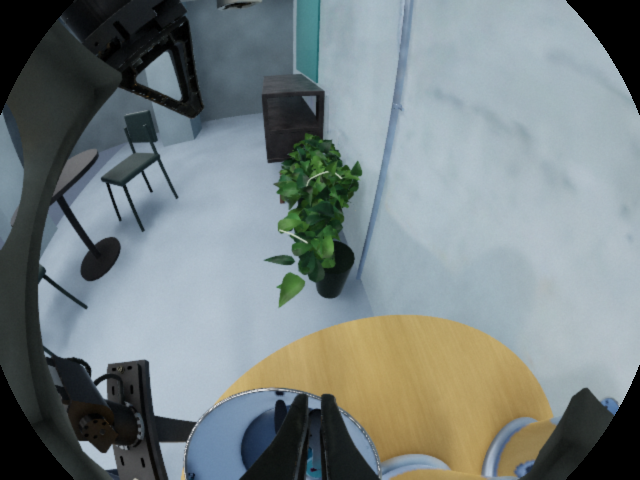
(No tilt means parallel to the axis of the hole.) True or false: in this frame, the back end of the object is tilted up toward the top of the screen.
True
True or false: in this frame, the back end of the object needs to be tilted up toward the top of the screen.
False
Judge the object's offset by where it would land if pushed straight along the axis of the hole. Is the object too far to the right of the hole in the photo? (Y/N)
Y
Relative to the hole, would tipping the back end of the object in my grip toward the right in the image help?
Yes
